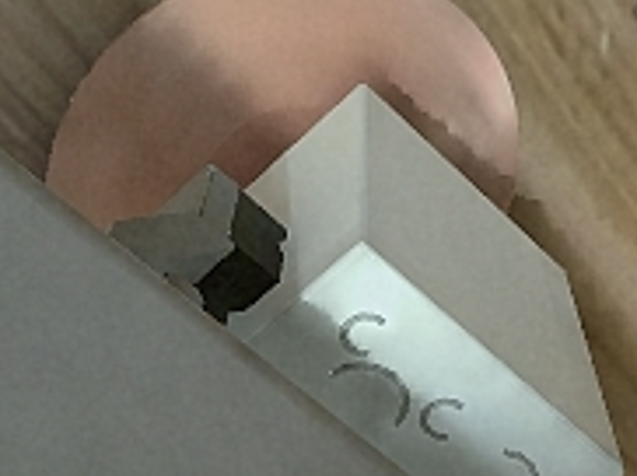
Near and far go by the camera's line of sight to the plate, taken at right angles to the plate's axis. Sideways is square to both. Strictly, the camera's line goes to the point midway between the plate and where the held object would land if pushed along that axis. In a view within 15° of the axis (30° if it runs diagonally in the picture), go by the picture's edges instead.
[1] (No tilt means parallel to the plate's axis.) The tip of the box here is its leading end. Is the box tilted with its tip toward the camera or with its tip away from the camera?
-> It's tilted 9° with its tip away from the camera.
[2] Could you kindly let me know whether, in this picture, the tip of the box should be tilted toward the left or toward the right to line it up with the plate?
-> The tip should be tilted toward the left.
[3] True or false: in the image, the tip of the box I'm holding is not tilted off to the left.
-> True
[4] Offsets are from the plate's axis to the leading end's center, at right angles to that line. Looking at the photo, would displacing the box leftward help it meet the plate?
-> Yes
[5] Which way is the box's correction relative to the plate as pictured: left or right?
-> Left
